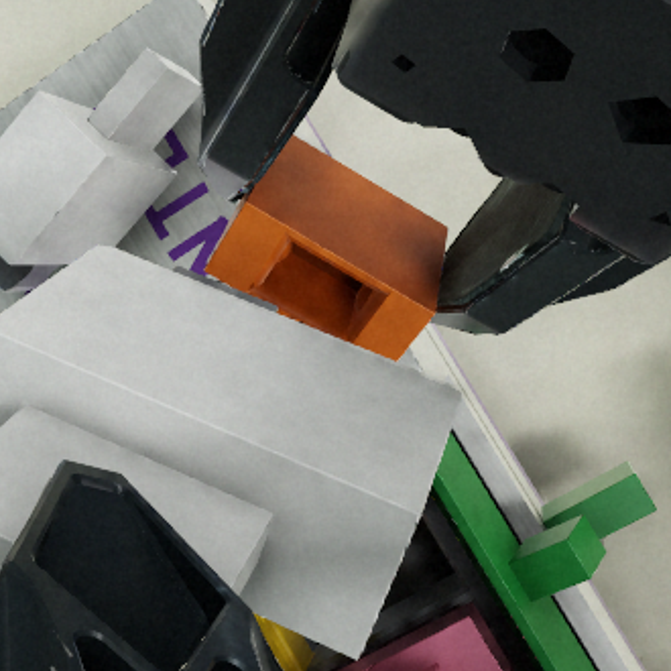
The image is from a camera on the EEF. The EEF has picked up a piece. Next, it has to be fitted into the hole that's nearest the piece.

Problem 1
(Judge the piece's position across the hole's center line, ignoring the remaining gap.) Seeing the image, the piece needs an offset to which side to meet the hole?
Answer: The right
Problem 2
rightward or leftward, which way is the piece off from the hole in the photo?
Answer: leftward
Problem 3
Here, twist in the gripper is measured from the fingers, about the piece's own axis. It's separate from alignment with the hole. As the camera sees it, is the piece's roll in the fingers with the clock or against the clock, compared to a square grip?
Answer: against the clock
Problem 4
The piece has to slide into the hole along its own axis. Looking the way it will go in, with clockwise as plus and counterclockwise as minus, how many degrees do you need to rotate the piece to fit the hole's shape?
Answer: +14°
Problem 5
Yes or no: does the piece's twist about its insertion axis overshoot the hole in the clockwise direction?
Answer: No
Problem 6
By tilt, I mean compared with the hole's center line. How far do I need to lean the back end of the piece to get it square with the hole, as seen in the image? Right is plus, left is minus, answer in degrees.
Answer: 9°
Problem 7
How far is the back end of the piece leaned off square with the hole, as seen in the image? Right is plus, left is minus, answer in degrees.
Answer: -9°
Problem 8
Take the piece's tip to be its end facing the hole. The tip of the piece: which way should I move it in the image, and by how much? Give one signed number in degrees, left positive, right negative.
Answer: 9°
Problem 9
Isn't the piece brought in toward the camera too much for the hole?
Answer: Yes
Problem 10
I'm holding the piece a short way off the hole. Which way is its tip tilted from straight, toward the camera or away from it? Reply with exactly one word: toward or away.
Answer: away
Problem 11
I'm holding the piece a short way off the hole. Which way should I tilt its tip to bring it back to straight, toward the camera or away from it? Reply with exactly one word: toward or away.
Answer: toward
